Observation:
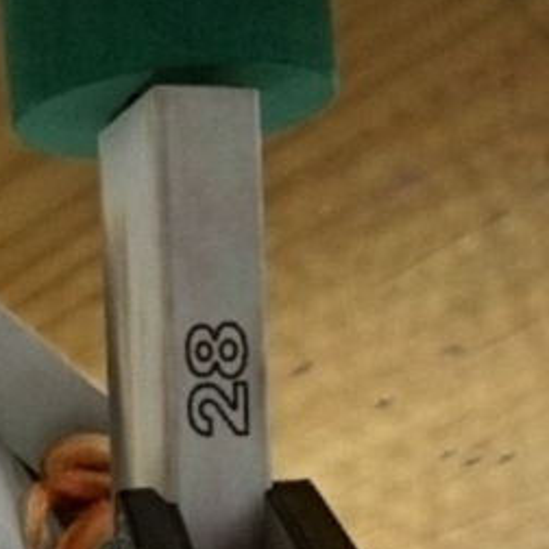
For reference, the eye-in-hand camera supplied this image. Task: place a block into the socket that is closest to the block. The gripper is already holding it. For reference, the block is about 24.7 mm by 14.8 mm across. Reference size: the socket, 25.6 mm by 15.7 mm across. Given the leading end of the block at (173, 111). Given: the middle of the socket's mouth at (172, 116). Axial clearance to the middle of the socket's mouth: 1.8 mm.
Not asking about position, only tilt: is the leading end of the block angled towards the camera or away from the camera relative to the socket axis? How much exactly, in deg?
towards, 1 deg
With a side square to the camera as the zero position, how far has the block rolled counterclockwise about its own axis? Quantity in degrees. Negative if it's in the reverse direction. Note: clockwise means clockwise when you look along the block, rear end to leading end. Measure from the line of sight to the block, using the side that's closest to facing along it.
-21
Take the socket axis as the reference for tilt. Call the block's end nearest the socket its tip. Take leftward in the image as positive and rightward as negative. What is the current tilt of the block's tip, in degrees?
-3°
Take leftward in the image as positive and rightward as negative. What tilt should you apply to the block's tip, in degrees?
3°
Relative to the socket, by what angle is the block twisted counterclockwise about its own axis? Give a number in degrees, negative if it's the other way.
-11
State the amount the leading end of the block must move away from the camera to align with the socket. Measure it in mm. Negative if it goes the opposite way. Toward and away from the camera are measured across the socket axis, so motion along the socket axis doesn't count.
9.6
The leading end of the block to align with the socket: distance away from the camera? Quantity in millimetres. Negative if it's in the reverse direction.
9.6
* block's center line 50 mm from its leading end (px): (186, 476)
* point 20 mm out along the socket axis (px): (184, 255)
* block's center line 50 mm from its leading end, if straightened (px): (205, 475)
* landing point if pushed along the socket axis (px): (172, 97)
